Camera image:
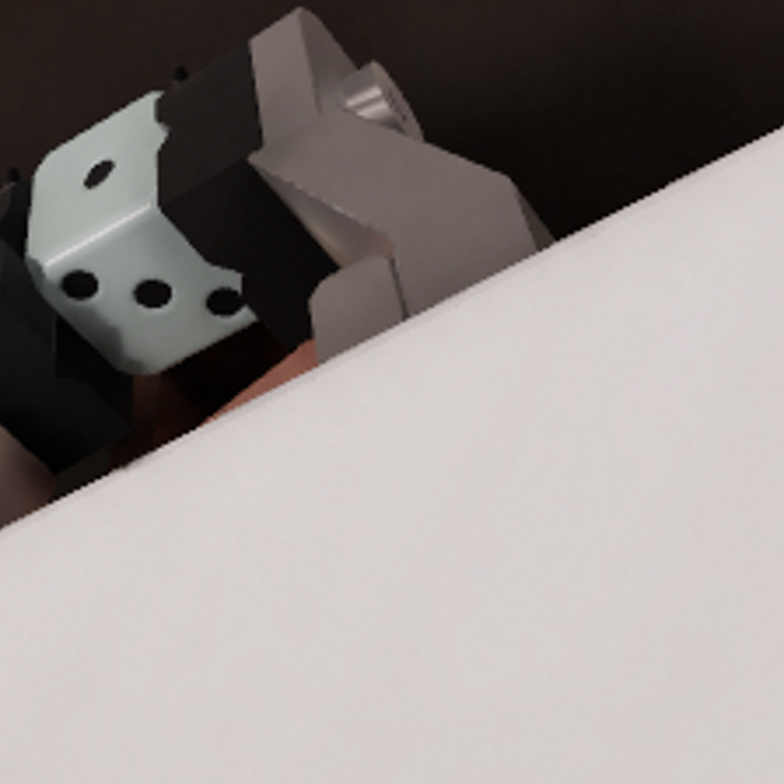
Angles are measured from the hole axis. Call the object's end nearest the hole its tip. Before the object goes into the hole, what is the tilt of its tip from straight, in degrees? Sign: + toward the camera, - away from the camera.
-17.2°
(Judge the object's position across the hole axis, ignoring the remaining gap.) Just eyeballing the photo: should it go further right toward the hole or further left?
It should go further left.
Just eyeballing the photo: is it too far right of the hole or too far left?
It's too far right.
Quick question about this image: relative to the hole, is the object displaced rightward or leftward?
It's displaced rightward.
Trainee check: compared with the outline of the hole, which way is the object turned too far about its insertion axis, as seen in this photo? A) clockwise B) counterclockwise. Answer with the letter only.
A
